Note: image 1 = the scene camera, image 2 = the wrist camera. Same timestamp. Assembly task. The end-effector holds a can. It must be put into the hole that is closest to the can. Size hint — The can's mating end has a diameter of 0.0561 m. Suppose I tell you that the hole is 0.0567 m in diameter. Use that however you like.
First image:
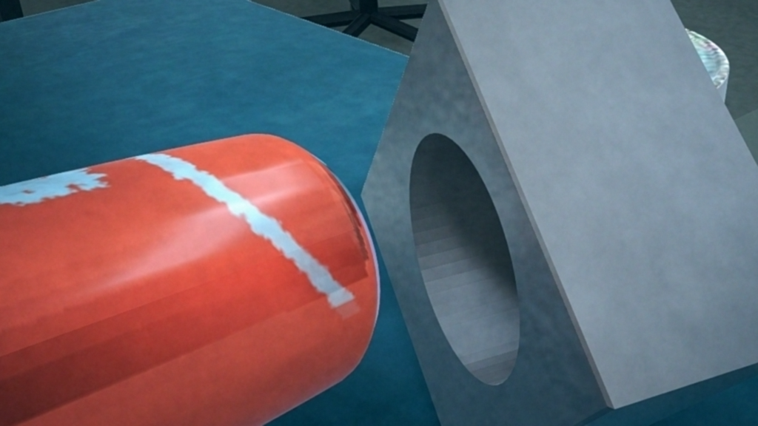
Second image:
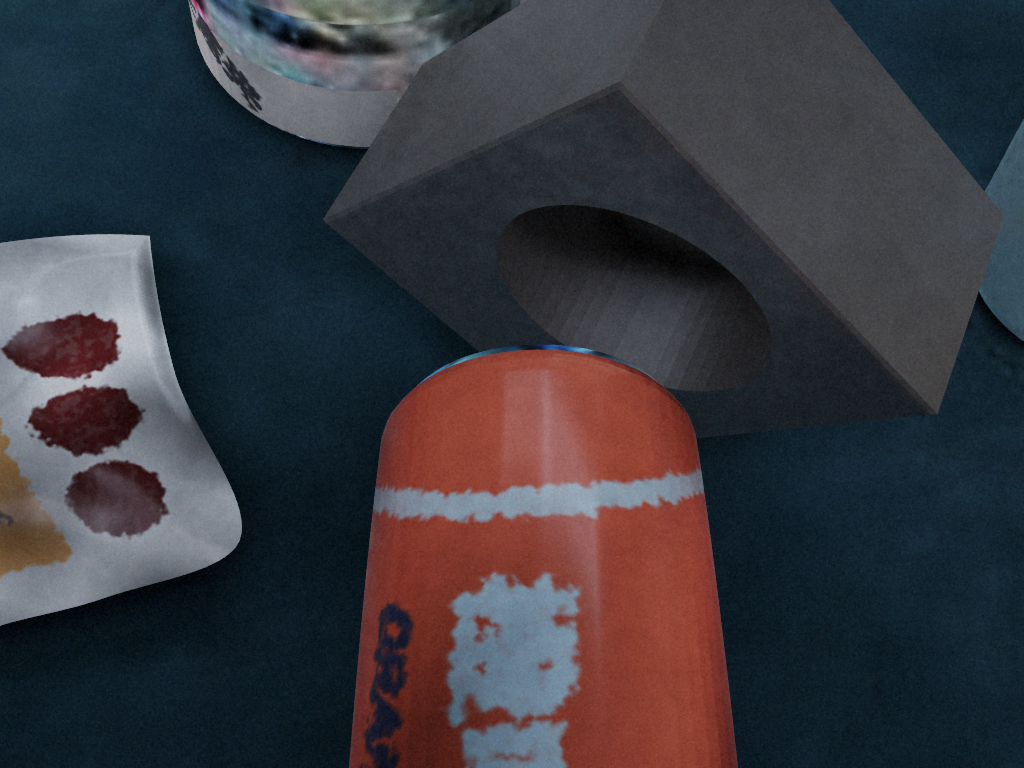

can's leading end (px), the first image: (299, 255)
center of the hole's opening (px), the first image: (458, 259)
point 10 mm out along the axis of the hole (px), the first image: (416, 270)
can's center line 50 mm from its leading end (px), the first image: (79, 336)
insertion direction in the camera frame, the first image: [0.93, -0.22, 0.28]
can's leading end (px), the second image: (538, 425)
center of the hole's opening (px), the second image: (629, 305)
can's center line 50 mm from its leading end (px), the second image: (541, 700)
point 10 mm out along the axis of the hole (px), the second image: (609, 346)
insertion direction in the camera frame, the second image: [0.42, -0.81, 0.41]
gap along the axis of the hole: 34 mm
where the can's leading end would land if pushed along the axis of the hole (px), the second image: (613, 274)
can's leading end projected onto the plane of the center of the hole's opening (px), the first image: (449, 219)

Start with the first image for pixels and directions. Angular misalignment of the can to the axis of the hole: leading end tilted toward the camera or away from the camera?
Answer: away

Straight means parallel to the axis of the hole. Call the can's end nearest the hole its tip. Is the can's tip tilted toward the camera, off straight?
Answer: No.

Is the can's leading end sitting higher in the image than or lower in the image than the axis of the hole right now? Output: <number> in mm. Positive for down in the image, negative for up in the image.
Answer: -9

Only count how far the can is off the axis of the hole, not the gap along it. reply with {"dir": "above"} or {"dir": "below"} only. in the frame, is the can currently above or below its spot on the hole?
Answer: {"dir": "above"}

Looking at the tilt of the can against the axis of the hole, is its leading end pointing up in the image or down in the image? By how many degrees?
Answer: up, 6 degrees

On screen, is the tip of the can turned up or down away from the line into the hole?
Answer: up

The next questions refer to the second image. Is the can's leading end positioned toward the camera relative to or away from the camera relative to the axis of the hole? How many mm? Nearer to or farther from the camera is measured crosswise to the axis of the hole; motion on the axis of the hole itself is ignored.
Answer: toward, 7 mm

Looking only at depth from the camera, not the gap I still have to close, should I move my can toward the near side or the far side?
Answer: Toward the far side.
